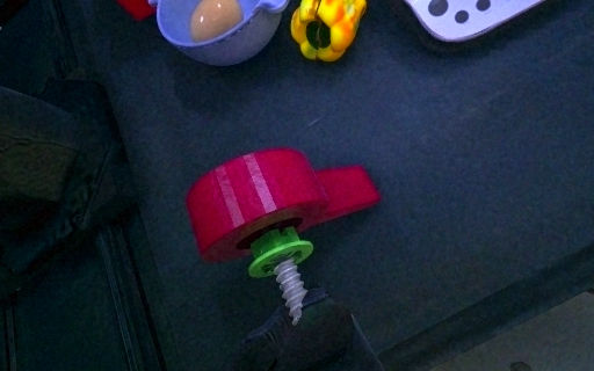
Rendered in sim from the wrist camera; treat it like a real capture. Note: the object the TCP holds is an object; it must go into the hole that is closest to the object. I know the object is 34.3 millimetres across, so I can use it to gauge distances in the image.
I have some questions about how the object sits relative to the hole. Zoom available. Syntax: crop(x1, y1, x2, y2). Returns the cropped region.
crop(200, 210, 340, 350)
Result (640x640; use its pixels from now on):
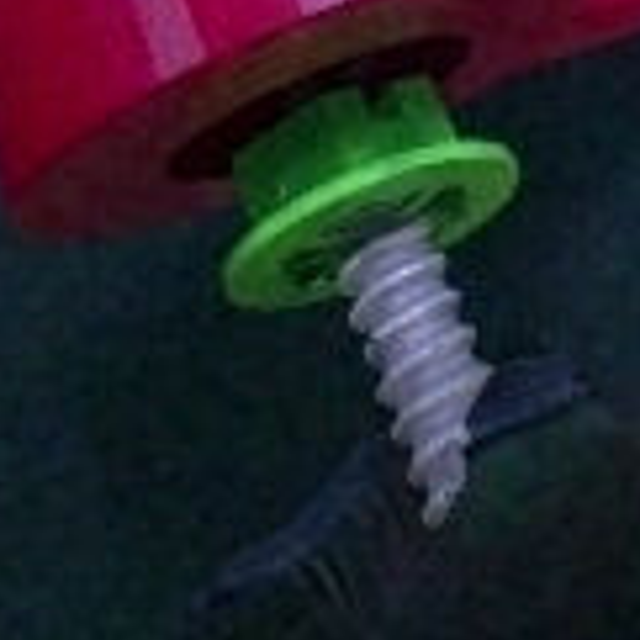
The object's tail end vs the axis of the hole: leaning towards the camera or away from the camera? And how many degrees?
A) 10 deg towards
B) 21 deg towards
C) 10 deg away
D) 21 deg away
A
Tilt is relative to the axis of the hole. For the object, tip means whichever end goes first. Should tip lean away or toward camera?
toward
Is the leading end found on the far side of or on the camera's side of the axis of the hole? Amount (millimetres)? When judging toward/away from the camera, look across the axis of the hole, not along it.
Hard to tell from this view: probably between 7 mm to the camera's side and 5 mm to the far side. A closer look or another angle would help.
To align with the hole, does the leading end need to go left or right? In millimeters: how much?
1 mm left
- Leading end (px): (339, 135)
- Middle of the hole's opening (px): (324, 111)
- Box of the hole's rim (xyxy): [165, 34, 473, 182]
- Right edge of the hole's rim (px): (472, 47)
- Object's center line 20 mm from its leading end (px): (402, 299)
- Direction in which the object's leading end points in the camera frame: [-0.39, -0.77, 0.50]
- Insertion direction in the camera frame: [-0.40, -0.85, 0.34]
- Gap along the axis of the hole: 3 mm
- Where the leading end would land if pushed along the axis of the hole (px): (329, 112)
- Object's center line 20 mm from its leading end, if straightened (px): (406, 303)
